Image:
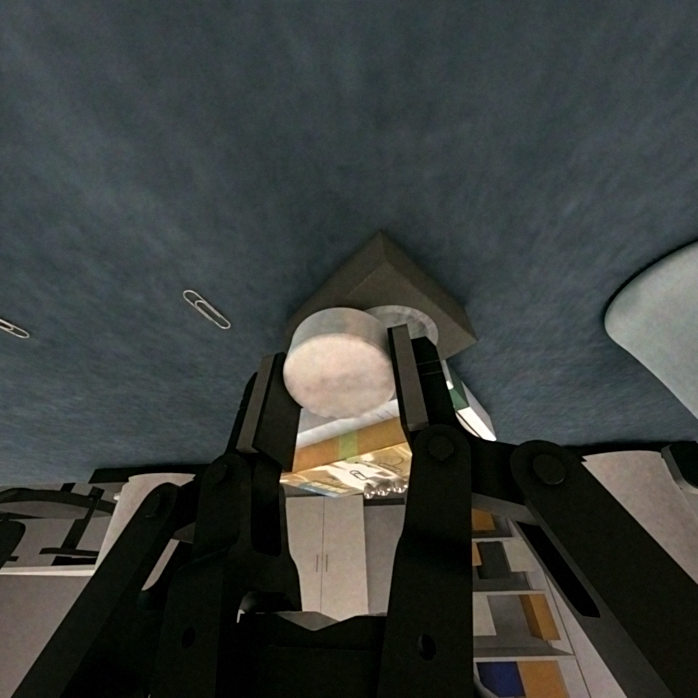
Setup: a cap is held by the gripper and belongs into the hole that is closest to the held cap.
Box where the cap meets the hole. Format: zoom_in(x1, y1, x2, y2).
zoom_in(200, 140, 540, 480)
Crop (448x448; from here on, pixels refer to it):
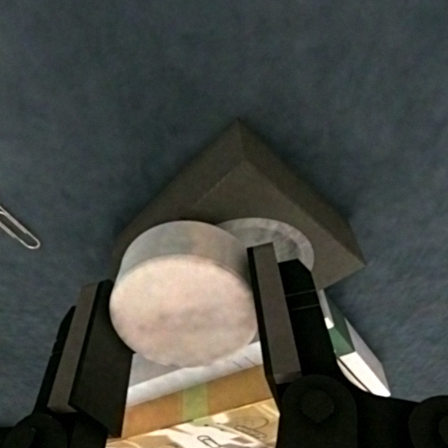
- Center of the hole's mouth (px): [244, 269]
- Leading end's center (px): [188, 280]
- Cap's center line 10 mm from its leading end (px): [186, 302]
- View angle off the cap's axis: 38°
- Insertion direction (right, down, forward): [-0.02, -0.76, 0.65]
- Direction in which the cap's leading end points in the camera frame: [0.05, -0.60, 0.80]
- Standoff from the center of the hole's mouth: 17 mm
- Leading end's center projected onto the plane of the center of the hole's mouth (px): [188, 240]
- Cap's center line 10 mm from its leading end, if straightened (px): [189, 308]
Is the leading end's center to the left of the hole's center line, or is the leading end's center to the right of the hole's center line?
Left
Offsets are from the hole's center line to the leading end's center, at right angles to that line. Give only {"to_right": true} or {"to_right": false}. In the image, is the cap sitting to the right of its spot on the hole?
{"to_right": false}
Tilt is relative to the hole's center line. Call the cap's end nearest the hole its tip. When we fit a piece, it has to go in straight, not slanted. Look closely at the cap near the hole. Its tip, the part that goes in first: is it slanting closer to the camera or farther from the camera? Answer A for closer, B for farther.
B
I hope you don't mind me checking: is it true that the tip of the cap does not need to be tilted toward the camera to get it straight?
No
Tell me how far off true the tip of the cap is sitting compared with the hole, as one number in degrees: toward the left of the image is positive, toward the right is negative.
-3°
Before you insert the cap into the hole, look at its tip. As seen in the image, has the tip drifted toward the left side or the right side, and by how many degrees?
The right side, 3 degrees
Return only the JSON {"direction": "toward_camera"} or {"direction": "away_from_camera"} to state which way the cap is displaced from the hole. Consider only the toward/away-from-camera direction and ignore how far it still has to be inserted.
{"direction": "toward_camera"}
